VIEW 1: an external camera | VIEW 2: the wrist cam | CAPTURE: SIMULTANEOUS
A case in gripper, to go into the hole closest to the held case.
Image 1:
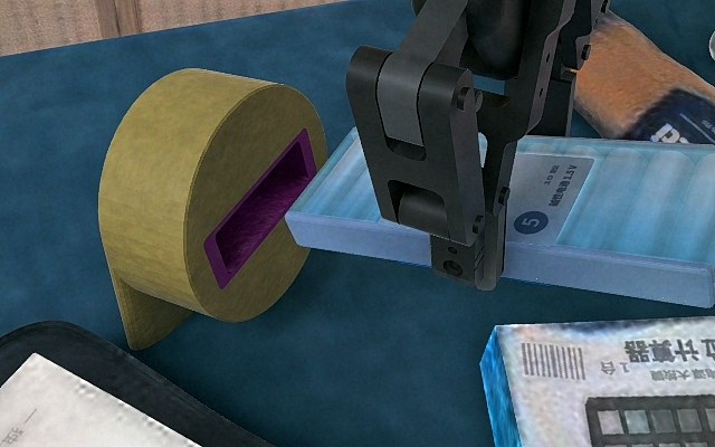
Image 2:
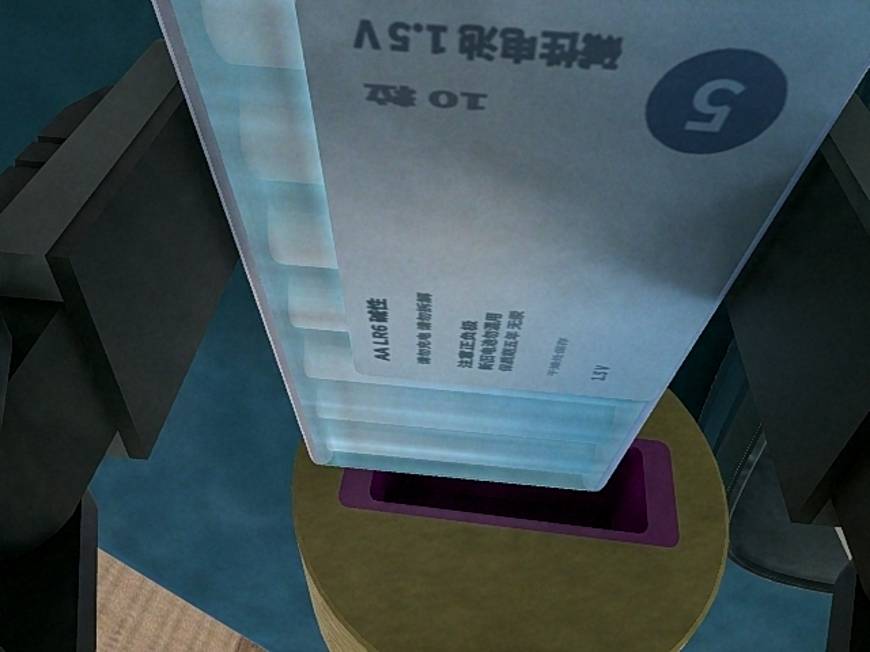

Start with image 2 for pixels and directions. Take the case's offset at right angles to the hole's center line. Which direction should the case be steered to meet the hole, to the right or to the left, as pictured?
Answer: It should be steered to the right.

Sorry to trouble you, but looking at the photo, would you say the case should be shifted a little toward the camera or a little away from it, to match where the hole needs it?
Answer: away

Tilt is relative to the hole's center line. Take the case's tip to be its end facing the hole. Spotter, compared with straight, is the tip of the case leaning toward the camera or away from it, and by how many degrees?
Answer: Away from the camera, 10°

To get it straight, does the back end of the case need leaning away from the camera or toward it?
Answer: Away from the camera

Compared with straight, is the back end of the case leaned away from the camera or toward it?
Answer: Toward the camera
